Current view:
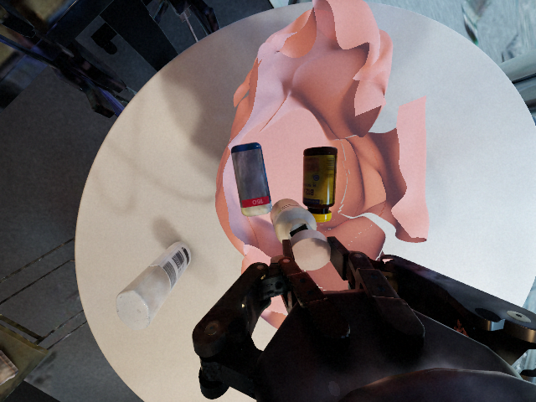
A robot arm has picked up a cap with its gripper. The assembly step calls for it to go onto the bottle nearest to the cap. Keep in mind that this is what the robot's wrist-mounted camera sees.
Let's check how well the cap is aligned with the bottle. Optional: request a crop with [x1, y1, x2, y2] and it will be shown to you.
[270, 200, 370, 300]
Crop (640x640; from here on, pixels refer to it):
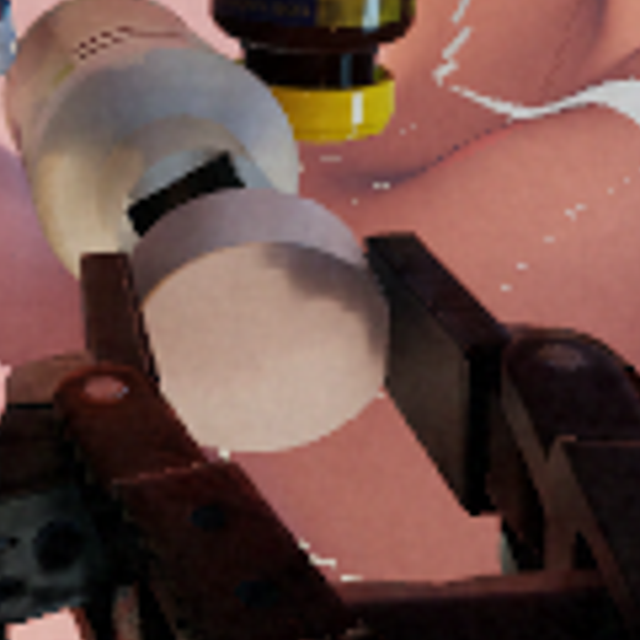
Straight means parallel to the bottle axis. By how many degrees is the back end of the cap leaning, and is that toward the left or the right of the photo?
6°, toward the left.
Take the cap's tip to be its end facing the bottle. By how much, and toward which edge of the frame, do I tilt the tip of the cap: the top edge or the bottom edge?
12° toward the bottom edge
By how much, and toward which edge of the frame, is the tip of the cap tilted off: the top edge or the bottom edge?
12° toward the top edge
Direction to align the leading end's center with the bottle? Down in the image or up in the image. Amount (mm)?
down, 0.2 mm
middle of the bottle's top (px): (201, 228)
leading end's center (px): (242, 294)
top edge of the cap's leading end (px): (254, 188)
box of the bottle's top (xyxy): [118, 147, 282, 306]
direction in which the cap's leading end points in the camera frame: [0.03, -0.39, 0.92]
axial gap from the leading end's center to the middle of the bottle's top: 26.4 mm
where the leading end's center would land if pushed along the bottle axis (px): (195, 227)
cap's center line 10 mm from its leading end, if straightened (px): (264, 325)
